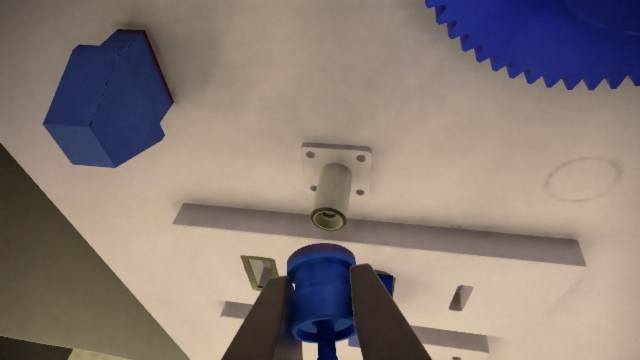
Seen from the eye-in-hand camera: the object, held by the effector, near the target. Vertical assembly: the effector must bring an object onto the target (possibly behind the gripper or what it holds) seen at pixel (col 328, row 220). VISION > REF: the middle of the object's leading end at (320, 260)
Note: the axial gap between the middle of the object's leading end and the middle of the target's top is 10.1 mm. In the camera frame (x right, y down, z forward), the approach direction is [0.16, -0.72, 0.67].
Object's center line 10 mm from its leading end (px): (324, 305)
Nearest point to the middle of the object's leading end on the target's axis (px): (321, 258)
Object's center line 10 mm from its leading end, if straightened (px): (312, 304)

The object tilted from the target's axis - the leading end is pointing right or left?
Left

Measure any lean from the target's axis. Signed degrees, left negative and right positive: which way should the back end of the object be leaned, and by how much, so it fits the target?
-13°
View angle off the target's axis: 54°
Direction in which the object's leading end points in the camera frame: [-0.06, -0.75, 0.66]
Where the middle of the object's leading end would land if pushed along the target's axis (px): (327, 222)
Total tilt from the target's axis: 13°
